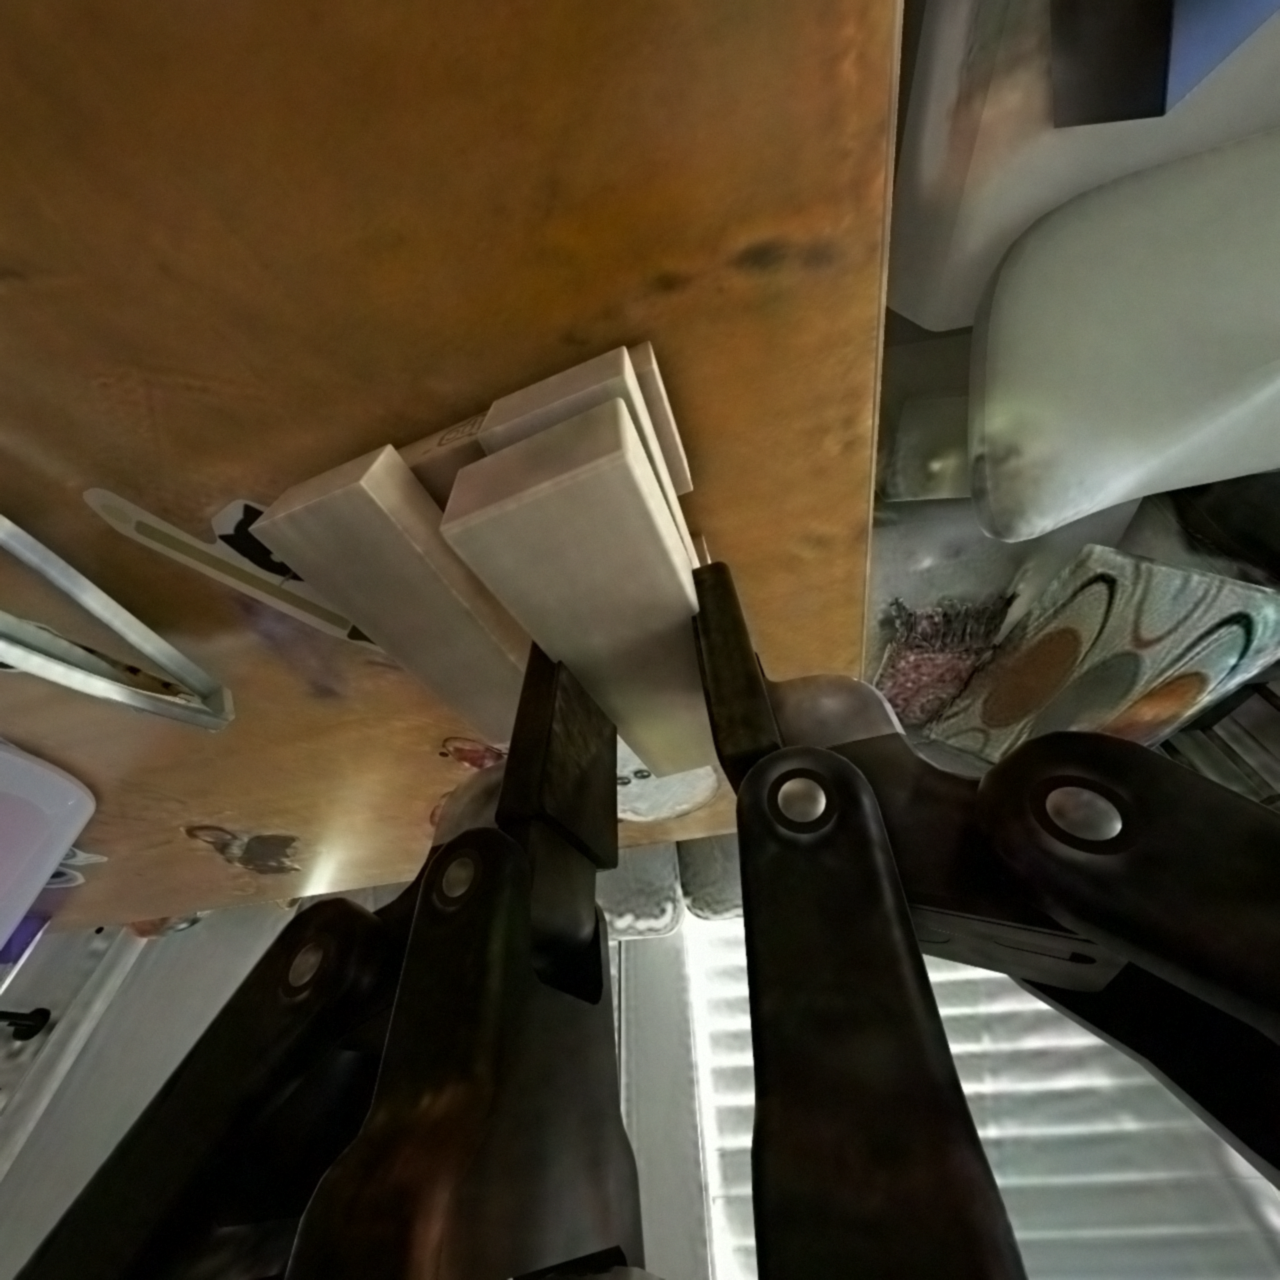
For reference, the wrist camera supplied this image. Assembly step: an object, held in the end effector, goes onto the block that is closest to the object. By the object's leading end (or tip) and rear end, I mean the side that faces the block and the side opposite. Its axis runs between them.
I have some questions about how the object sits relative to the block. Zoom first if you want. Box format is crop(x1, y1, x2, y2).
crop(280, 160, 950, 830)
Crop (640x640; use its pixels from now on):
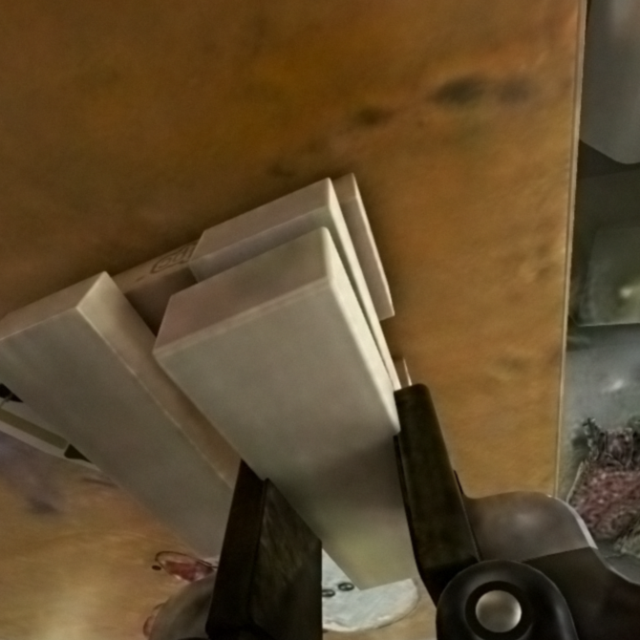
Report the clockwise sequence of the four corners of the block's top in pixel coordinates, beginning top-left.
(182, 263), (331, 200), (437, 503), (345, 526)
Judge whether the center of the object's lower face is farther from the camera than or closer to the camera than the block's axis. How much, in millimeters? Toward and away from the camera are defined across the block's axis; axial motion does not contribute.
0.6 mm closer
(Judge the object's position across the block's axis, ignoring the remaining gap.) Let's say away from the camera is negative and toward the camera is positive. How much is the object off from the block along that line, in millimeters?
+0.6 mm
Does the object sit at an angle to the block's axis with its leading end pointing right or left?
left
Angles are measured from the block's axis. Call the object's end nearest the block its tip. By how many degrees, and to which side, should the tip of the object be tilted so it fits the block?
3° to the right
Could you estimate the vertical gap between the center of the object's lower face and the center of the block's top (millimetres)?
7.2
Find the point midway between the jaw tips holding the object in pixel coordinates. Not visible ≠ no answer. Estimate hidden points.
(348, 448)
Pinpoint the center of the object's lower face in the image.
(344, 433)
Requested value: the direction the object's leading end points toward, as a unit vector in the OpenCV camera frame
[-0.08, -0.75, 0.66]
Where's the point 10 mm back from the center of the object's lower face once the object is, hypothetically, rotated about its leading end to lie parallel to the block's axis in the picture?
(346, 471)
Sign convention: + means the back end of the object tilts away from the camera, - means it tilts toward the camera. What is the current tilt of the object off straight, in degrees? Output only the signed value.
+3
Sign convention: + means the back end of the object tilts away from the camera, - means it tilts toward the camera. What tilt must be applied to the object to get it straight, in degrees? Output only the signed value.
-3
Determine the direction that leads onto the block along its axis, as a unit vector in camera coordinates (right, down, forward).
[-0.03, -0.71, 0.70]
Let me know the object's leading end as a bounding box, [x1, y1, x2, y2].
[168, 222, 445, 539]
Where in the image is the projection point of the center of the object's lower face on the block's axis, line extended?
(341, 436)
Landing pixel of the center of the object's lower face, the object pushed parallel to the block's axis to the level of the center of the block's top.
(343, 410)
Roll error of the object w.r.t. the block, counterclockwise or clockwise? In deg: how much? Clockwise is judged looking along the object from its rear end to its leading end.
2 deg counterclockwise
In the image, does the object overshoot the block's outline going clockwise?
No.
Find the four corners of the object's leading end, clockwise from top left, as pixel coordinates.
(168, 294), (326, 222), (445, 513), (353, 539)
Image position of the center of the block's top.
(340, 412)
